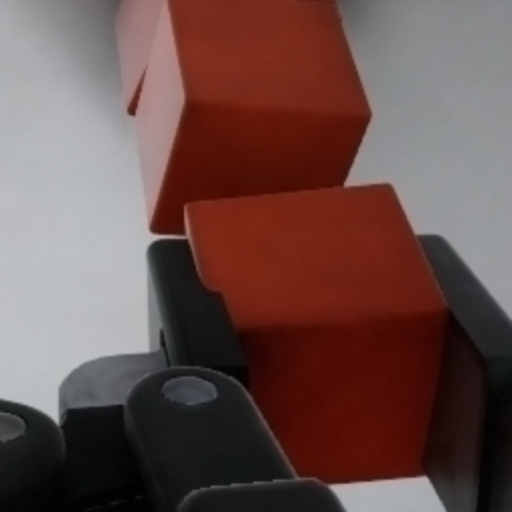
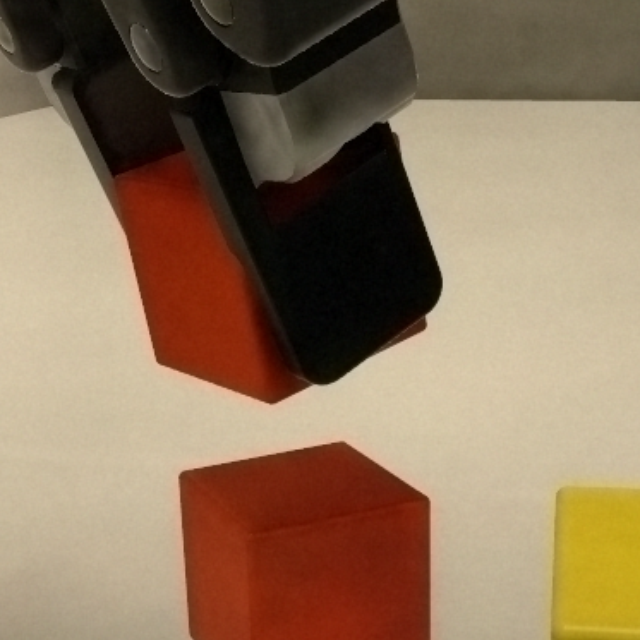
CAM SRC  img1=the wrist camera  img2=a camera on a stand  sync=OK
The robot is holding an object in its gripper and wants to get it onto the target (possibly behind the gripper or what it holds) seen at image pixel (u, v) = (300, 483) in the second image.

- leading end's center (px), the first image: (287, 272)
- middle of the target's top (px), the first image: (257, 177)
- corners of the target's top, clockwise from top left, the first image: (186, 97), (376, 114), (320, 249), (147, 236)
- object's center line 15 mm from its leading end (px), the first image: (310, 347)
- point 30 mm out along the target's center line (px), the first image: (295, 344)
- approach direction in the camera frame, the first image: [-0.03, -0.70, 0.71]
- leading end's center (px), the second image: (290, 348)
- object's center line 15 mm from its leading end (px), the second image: (268, 237)
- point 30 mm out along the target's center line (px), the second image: (291, 258)
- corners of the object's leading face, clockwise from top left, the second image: (154, 365), (305, 297), (431, 330), (271, 408)
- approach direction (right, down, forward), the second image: [0.05, 0.94, 0.34]
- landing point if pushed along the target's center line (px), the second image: (295, 481)
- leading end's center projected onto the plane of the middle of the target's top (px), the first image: (264, 176)
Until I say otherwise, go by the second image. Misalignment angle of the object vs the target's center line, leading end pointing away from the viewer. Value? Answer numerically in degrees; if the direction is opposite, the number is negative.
6
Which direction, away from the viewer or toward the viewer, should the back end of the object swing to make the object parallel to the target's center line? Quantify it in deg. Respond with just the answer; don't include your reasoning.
6° away
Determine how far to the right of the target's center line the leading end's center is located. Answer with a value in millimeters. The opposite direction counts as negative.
-0.7
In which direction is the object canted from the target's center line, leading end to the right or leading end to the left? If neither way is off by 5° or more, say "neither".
right
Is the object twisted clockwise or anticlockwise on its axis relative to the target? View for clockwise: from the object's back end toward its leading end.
anticlockwise
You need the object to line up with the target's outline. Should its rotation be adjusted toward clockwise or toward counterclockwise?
It should be adjusted toward clockwise.
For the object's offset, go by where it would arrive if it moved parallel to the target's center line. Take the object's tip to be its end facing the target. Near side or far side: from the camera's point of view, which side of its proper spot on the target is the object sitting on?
Far side
